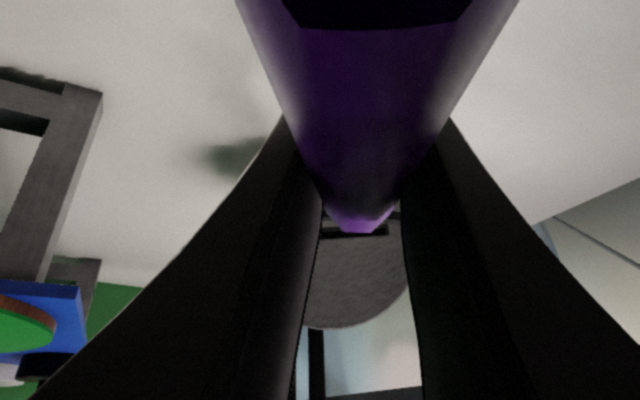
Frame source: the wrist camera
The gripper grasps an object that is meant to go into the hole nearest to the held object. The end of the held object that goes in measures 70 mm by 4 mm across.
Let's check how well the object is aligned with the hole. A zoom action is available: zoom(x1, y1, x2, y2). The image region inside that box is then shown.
zoom(200, 0, 540, 340)
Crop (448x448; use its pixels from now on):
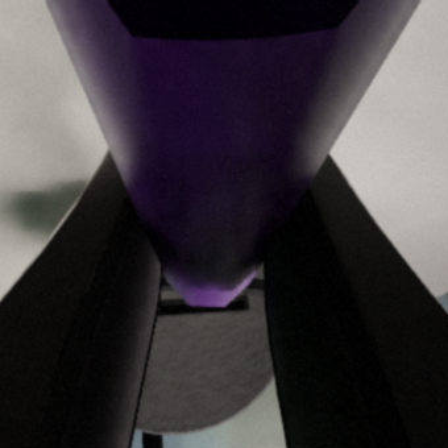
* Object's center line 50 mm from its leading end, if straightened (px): [207, 281]

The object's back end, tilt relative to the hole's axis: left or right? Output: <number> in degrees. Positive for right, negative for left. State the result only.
-1
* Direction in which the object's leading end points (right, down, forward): [0.09, 0.20, 0.98]

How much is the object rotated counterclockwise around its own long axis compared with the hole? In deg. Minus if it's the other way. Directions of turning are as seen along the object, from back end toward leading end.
-6
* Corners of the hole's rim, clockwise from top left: [91, 304], [247, 293], [249, 309], [91, 320]

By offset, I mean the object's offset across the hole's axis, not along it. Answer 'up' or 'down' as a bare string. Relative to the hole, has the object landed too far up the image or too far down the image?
down

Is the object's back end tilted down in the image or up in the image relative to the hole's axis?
Down
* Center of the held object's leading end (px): [204, 308]
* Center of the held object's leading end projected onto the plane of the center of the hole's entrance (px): [204, 309]

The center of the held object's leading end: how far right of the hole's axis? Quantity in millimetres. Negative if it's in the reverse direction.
16.3
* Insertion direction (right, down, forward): [0.07, 0.28, 0.96]
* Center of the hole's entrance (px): [169, 307]
